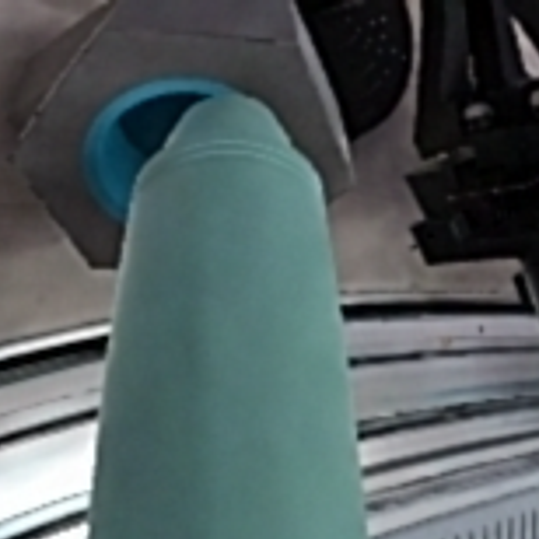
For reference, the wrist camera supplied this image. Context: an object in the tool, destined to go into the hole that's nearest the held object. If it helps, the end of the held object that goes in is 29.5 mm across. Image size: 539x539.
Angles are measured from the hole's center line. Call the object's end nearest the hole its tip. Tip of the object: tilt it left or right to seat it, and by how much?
Right by 1.9°
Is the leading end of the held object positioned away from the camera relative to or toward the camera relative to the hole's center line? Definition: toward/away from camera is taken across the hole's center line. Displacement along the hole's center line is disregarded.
Toward
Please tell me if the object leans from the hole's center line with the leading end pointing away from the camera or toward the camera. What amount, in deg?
Toward, 7.3°
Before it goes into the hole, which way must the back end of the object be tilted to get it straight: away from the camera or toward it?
The back end must be tilted 7.3° toward the camera.
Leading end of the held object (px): [228, 129]
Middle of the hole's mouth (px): [182, 161]
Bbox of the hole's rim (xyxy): [97, 91, 267, 226]
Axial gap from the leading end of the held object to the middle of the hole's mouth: 3.0 mm
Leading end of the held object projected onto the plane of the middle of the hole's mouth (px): [228, 123]
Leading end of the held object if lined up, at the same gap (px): [181, 167]
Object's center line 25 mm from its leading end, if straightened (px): [224, 180]
